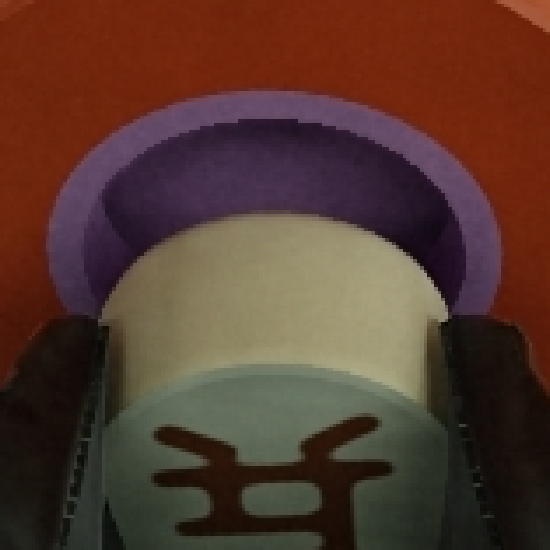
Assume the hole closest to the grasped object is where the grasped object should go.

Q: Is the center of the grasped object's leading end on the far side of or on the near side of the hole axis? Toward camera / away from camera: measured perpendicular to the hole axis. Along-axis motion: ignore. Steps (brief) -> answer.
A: Leading end at (275, 334), hole at (273, 262)
Gap along the axis ≈ 4.0 mm
Pushed straight in, it lands at (277, 287)
Its miss has a component of 24.2 px to the far side
Scale that way ≈ 9.67 px/mm
Offset = 24.2 / 9.67 = 2.5 mm
Final answer: far side
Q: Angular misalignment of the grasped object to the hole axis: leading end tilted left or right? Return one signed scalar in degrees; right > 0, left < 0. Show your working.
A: Leading end at (275, 334)
10 mm back along its center line: (275, 465)
If it were straight, that would be at (270, 467)
The difference has a component of 4.4 px right
At about 15.64 px/mm, that's 4.4 / 15.64 = 0.3 mm
Its rear end leans asin(0.3 / 10) = 2° that way, so its leading end points left
Final answer: -2
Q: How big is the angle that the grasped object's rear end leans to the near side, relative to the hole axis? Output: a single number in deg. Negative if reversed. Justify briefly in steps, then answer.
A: If it were straight, the grasped object would be seen about 51° from end-on
It's seen about 50° from end-on
Its rear end leans 51 - 50 = 1° to the near side, so its leading end points to the far side
Final answer: +1
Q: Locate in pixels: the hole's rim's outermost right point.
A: (465, 271)
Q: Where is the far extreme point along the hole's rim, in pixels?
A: (268, 389)
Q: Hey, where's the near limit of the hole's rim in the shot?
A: (278, 118)
